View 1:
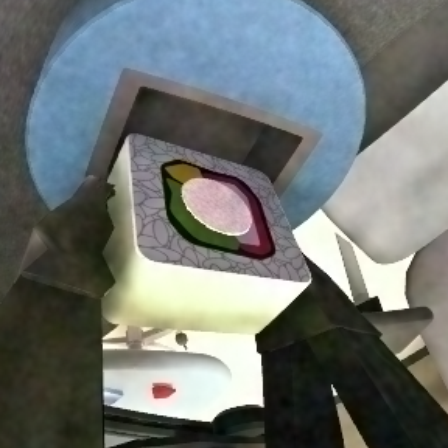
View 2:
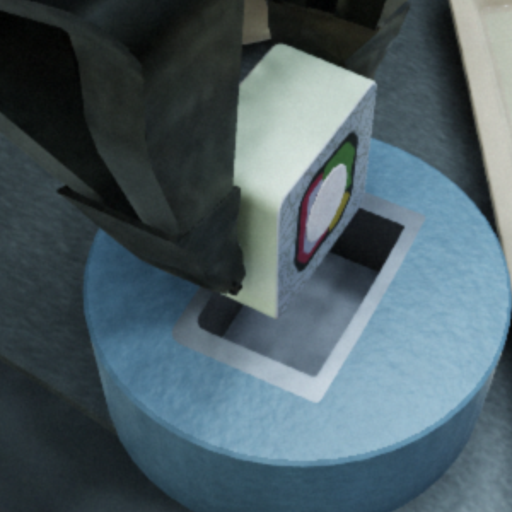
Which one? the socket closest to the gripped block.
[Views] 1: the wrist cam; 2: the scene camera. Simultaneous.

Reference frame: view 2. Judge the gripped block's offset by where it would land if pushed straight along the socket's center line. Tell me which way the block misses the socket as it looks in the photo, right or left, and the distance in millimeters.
Left, 6 millimeters

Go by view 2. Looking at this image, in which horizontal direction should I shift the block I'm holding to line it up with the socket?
To the right.

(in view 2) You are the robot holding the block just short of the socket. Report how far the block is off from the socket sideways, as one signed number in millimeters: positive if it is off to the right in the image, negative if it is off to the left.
-6 mm

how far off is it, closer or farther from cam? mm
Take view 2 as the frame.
farther, 6 mm

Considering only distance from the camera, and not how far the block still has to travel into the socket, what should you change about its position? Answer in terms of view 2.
Move it closer to the camera

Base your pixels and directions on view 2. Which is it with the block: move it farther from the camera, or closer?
Move it closer to the camera, 6 mm.

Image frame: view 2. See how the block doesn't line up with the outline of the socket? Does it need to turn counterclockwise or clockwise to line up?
counterclockwise

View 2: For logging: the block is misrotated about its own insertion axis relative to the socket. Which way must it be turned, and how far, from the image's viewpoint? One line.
counterclockwise 2.0 degrees

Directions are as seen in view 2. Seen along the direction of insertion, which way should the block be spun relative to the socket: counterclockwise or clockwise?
It should be spun counterclockwise.

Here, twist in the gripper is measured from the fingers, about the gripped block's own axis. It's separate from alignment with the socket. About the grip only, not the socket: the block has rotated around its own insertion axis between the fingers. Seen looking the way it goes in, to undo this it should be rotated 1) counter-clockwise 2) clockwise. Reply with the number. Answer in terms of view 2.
2

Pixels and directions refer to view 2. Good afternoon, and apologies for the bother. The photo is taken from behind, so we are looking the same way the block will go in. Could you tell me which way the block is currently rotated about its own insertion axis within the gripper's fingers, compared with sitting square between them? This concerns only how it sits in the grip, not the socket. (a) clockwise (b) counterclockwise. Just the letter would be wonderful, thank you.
b
